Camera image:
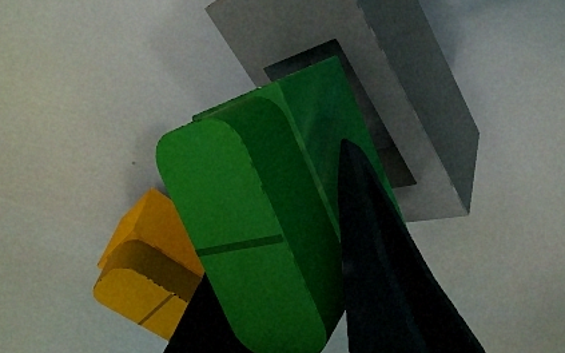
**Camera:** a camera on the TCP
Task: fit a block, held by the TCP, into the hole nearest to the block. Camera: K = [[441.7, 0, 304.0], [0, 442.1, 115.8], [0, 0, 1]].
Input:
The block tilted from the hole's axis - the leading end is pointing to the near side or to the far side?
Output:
far side
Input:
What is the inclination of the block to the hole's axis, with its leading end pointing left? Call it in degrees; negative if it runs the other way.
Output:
-11
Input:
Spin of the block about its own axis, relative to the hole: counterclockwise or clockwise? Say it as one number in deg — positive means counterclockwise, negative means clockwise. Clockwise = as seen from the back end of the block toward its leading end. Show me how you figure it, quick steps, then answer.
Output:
Across its leading end, its midline runs from (298, 71) to (367, 237)
Matched to the hole, that would run from (298, 70) to (366, 237)
So it's rolled about 1° counterclockwise
Answer: +1
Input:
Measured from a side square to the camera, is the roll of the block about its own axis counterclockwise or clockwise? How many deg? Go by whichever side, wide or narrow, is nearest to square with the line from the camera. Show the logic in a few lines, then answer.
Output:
Across its leading end, its midline runs from (298, 71) to (367, 237)
Square to the camera, that would run from (272, 89) to (397, 225)
So it's rolled about 24° clockwise
Answer: clockwise, 24 deg
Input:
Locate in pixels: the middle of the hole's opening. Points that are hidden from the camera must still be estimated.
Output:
(341, 127)
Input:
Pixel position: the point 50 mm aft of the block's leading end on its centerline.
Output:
(253, 230)
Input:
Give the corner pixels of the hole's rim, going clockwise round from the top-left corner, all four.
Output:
(262, 68), (335, 37), (417, 184), (345, 196)
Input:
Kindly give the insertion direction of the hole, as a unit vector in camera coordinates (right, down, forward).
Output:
[0.37, -0.56, 0.74]
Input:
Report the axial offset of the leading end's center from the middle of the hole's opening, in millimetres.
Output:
14.9 mm
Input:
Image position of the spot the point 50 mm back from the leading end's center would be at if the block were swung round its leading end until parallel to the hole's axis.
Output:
(270, 280)
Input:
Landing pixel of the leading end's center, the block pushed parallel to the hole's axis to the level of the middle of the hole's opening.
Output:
(346, 130)
